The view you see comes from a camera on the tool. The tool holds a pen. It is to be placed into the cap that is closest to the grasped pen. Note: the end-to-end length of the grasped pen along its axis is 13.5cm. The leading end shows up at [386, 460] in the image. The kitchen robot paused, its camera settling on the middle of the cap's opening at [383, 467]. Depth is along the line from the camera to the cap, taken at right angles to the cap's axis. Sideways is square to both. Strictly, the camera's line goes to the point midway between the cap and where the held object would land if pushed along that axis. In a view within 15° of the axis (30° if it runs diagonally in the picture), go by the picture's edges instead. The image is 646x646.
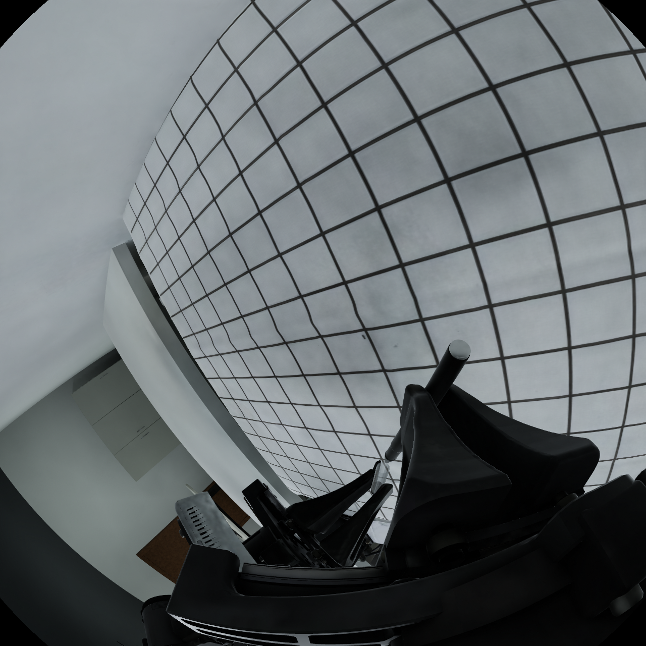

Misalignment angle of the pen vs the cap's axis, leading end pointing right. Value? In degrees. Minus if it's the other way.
-6

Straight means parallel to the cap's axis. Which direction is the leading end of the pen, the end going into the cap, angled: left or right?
left

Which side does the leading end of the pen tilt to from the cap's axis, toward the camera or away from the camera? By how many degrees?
14° away

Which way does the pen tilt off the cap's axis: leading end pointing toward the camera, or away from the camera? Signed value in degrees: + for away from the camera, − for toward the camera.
14

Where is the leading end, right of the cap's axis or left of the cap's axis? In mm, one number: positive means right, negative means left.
1.1

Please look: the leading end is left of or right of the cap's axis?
right

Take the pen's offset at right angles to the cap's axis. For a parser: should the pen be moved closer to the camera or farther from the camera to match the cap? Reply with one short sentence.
It should be moved closer to the camera.

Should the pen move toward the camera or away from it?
toward
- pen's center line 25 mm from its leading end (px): [394, 450]
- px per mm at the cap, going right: 1.4
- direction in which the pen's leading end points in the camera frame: [0.00, 0.66, 0.75]
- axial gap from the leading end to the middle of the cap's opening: 6.8 mm
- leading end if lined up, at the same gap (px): [384, 463]
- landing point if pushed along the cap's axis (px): [385, 465]
